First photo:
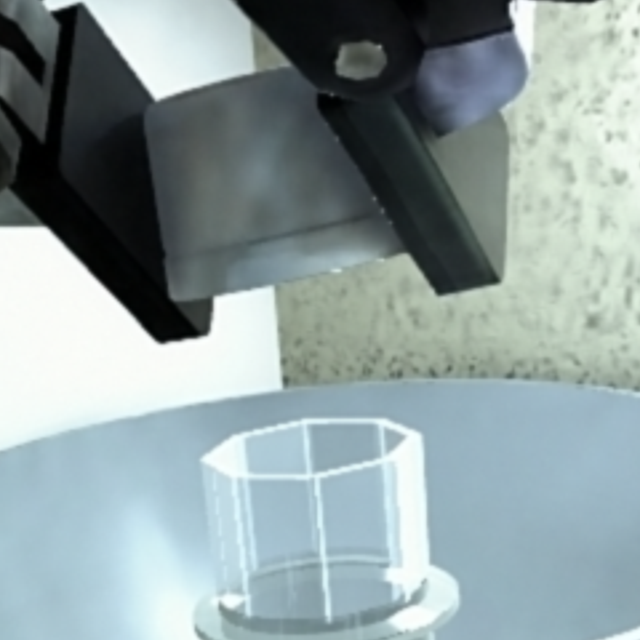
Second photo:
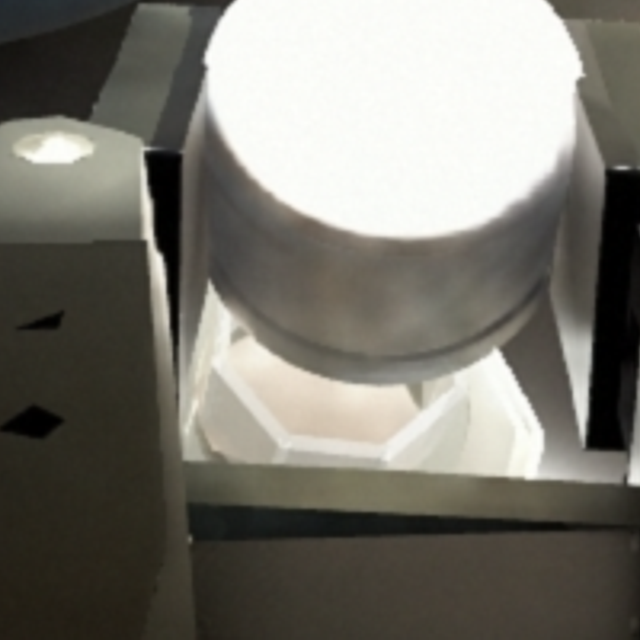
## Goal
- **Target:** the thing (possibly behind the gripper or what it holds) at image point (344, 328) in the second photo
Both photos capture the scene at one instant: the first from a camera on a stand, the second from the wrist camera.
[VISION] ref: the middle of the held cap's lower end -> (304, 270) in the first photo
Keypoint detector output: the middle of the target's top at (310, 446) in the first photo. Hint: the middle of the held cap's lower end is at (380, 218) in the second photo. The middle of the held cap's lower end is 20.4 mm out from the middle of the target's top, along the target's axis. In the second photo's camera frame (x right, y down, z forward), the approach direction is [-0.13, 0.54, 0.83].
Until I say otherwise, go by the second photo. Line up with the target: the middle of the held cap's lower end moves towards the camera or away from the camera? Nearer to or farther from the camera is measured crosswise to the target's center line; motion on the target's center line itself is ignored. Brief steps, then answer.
The second photo: bottom at (380, 218), target at (344, 328)
The first photo: bottom at (304, 270), target at (310, 446)
Let g be the gap along the axis, d the offset away from the second photo's camera, and s the offset to the right in the second photo
s ≈ -0.5 mm
In the second photo it looks 10.0 mm out along the axis: 0.39 g + 0.92 d = 10.0
In the first photo it looks 20.2 mm out along the axis: 0.97 g + 0.2 d - 0.16 s = 20.2
Solving: g = 20.3 mm, d = 2.3 mm
Answer: towards
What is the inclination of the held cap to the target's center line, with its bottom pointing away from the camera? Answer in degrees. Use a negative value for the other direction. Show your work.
Bottom at (380, 218)
20 mm back along its center line: (391, 93)
If it were straight, that would be at (421, 107)
The difference has a component of 3.3 px away from the camera
At about 11.07 px/mm, that's 3.3 / 11.07 = 0.3 mm
Its rear end leans asin(0.3 / 20) = 1° that way, so its bottom points towards the camera
Answer: -1
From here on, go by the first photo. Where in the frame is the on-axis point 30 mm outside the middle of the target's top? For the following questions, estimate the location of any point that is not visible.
(289, 187)
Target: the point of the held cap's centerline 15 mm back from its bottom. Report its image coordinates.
(281, 136)
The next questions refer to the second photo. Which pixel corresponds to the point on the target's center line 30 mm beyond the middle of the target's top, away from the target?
(396, 191)
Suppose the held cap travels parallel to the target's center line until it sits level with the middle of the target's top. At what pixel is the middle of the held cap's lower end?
(347, 308)
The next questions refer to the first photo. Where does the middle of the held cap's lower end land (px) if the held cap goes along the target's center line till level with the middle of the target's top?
(317, 441)
